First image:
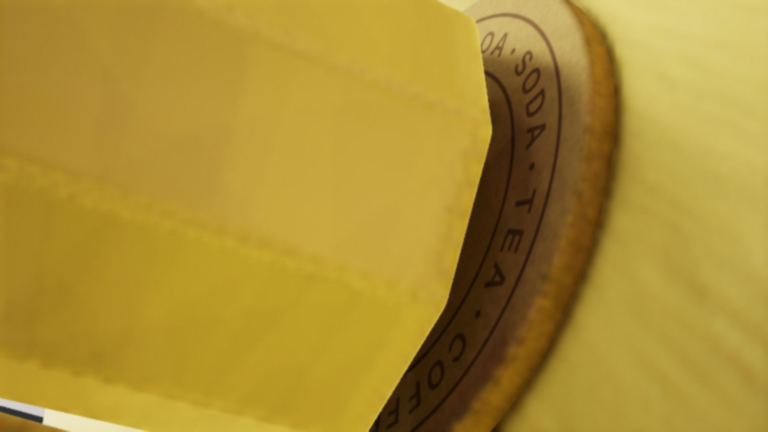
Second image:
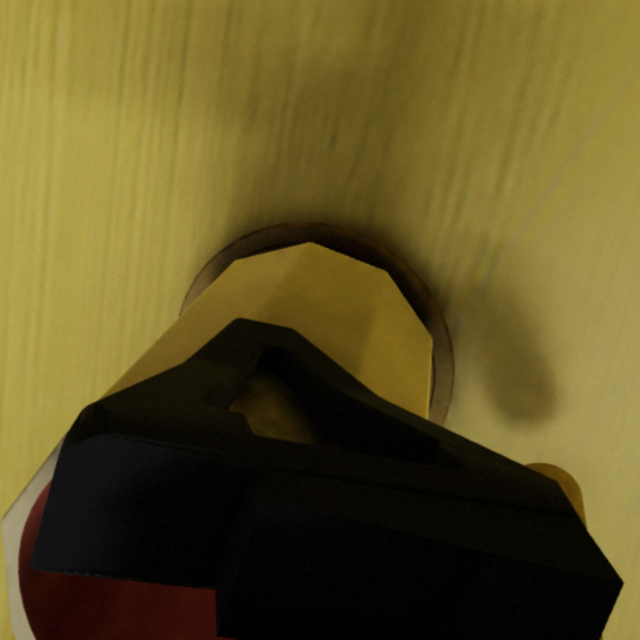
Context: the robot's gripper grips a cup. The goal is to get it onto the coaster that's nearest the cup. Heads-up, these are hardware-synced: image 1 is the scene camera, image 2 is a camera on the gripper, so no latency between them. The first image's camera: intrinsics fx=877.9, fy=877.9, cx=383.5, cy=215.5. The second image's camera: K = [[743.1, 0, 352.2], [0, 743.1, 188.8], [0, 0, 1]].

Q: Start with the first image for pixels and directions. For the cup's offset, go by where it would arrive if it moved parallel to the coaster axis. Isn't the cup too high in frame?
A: No
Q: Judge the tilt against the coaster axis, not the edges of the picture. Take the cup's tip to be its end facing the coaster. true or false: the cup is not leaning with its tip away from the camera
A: true
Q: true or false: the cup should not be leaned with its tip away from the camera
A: false
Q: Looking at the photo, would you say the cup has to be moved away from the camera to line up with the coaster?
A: Yes
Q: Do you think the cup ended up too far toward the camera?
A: Yes
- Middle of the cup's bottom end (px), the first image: (368, 231)
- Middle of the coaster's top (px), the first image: (405, 227)
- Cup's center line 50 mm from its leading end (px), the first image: (79, 130)
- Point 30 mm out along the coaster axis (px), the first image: (258, 162)
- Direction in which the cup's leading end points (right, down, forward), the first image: [0.88, 0.32, 0.35]
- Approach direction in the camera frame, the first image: [0.85, 0.37, 0.38]
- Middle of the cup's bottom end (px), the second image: (309, 360)
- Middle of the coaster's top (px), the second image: (308, 365)
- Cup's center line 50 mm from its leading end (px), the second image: (270, 448)
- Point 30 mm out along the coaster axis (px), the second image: (281, 407)
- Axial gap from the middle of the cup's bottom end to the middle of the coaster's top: 8.7 mm
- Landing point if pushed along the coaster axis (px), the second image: (316, 349)
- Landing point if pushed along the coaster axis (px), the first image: (410, 249)
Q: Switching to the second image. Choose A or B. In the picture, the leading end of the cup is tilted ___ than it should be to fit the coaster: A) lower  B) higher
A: B
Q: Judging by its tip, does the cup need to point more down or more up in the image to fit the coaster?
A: down
